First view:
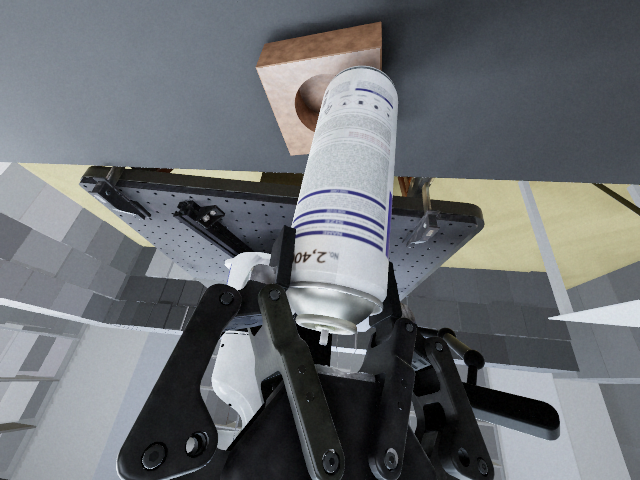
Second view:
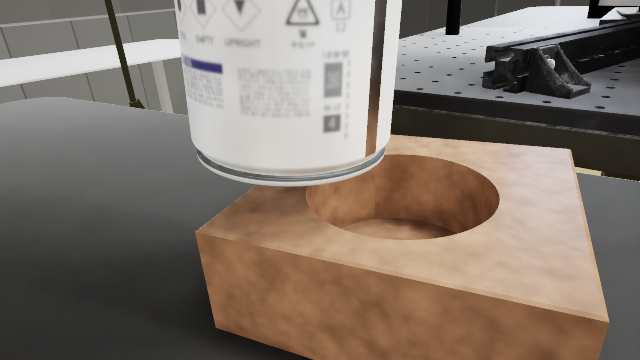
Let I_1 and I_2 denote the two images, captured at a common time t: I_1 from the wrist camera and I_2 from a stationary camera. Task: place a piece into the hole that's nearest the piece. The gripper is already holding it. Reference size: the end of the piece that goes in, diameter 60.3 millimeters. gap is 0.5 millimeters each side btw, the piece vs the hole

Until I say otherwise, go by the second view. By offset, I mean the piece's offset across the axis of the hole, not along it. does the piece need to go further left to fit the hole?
no

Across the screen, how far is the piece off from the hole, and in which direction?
33.8 mm to the left

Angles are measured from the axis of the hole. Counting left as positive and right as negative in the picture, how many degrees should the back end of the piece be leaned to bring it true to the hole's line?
4°

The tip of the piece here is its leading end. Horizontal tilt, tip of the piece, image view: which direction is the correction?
Right
